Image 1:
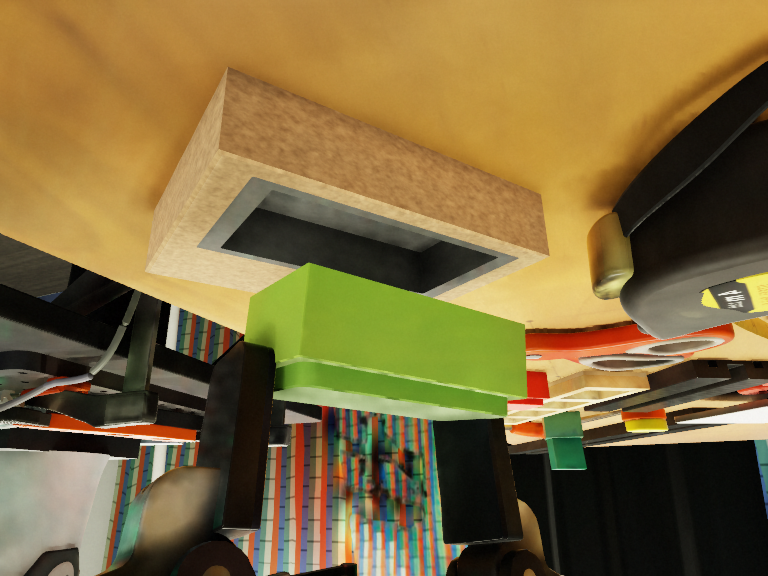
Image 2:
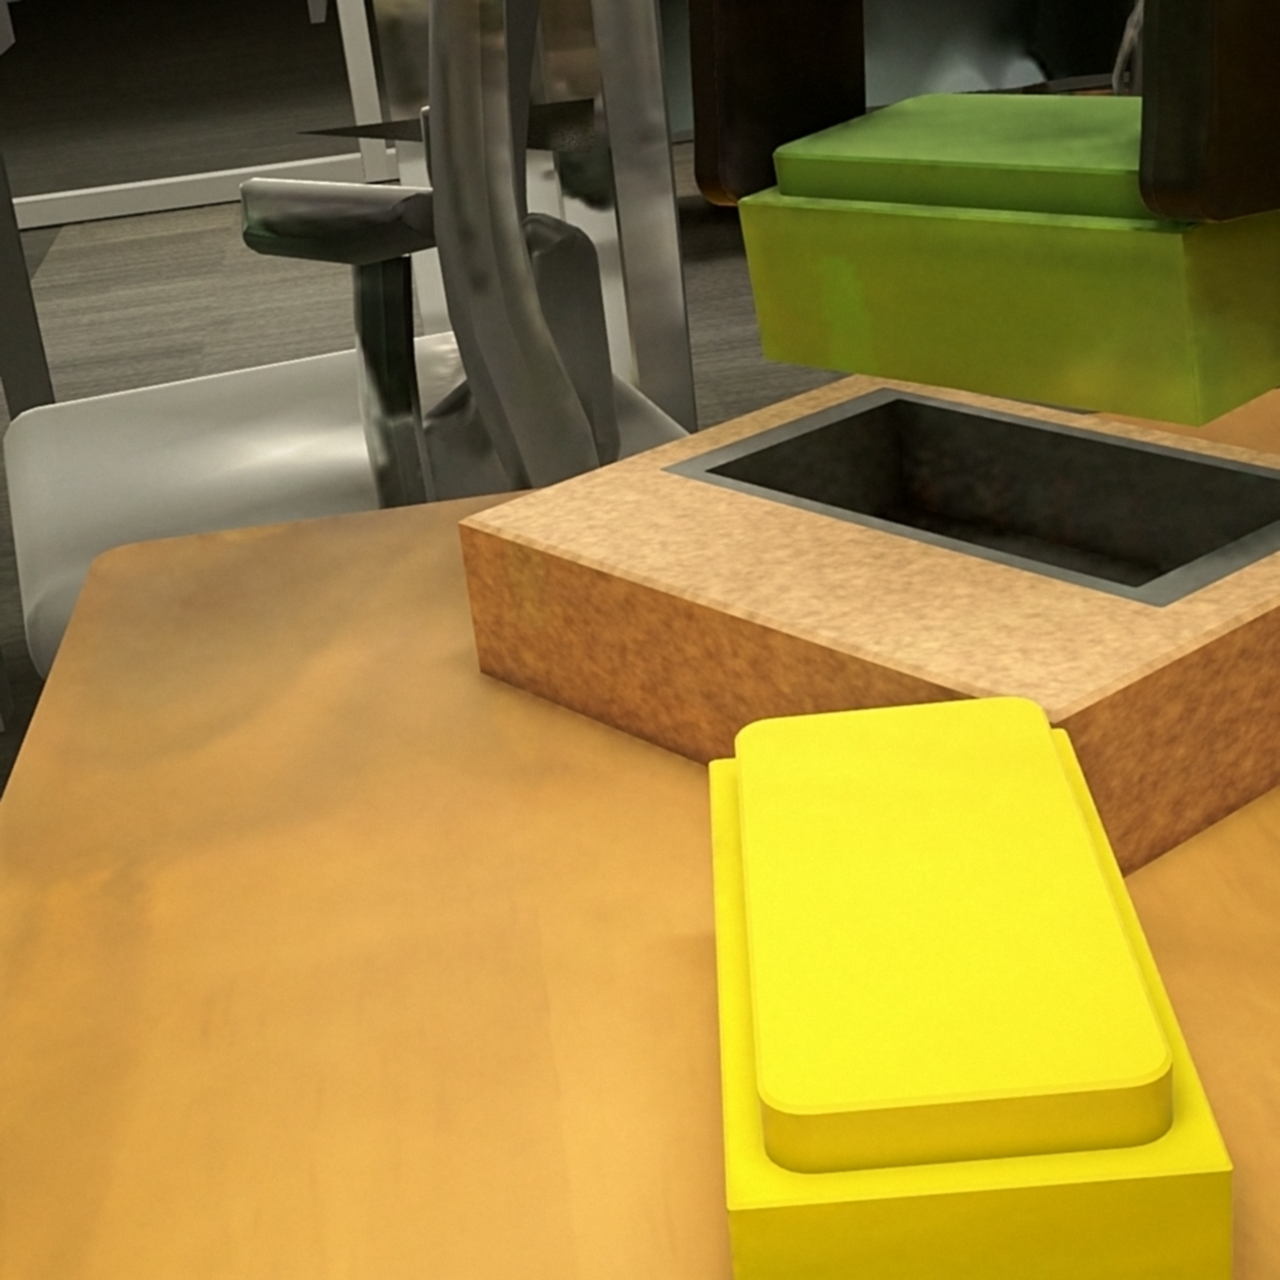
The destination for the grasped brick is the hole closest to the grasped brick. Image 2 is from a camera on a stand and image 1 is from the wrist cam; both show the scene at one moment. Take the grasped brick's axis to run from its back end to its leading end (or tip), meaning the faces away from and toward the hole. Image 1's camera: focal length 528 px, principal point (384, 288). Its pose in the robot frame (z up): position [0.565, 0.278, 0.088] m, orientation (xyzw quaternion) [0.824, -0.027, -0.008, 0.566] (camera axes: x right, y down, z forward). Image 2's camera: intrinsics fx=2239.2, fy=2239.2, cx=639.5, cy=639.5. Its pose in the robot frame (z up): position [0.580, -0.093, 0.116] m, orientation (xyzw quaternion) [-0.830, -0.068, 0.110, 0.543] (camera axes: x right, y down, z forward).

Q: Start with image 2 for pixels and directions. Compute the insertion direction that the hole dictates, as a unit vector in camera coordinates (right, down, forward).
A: [0.11, 0.92, 0.39]
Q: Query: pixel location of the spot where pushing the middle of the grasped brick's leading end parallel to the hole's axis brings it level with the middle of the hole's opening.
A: (1064, 482)
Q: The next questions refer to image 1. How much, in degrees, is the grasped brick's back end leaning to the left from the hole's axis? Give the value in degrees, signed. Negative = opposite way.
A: +4
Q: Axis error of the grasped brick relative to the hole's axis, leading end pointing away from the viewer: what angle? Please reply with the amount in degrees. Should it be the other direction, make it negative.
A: -2
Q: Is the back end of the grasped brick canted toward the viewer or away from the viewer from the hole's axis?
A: away
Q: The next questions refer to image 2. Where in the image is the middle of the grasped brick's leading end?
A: (1059, 344)
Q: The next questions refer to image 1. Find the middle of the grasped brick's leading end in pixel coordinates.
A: (391, 310)
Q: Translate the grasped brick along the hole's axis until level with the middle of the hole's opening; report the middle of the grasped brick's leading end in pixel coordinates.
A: (390, 253)
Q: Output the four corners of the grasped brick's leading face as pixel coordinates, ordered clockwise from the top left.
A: (250, 296), (307, 260), (525, 324), (446, 343)
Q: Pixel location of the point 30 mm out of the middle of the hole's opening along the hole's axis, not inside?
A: (363, 364)
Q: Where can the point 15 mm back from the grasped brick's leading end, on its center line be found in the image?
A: (388, 369)
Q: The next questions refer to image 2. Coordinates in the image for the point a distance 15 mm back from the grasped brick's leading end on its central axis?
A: (1042, 212)
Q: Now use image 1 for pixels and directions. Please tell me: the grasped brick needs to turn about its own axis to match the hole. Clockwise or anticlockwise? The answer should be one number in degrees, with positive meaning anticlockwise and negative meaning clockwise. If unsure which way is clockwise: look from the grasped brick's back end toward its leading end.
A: +1
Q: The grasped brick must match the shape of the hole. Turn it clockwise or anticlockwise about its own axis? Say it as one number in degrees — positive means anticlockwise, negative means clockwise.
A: +1
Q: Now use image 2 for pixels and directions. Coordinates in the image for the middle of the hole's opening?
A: (1001, 481)
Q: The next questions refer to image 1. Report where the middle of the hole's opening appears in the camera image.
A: (363, 252)
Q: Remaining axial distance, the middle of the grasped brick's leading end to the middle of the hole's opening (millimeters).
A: 16.1 mm
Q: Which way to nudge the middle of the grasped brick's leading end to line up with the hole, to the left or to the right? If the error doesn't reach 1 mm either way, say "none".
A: left
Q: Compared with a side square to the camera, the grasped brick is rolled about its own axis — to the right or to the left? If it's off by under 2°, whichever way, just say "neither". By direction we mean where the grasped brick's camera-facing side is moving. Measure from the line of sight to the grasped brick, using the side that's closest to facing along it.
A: right
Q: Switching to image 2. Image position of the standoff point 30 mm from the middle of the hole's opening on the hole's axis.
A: (989, 221)
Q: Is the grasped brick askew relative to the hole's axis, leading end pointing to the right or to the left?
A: right
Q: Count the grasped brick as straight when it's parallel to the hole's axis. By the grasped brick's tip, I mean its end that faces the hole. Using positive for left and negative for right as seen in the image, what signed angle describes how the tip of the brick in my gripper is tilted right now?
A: -5°
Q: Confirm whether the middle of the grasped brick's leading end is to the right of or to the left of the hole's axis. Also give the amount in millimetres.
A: right, 7.0 mm
